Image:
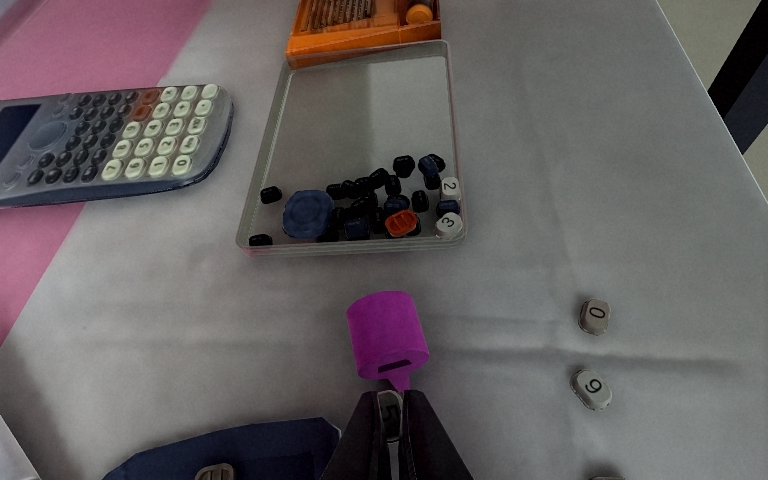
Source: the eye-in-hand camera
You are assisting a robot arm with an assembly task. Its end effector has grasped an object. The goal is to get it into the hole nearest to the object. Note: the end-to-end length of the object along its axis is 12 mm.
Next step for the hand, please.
Move the object 3.9 mm right and 3.5 mm farther from the camera. Then slide it straight in.
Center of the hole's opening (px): [394, 365]
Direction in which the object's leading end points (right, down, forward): [-0.22, -0.81, 0.54]
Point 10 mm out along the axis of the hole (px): [403, 405]
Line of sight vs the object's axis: 76°
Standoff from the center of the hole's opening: 6.2 mm
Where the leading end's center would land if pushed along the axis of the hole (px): [377, 365]
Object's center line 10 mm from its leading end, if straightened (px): [393, 433]
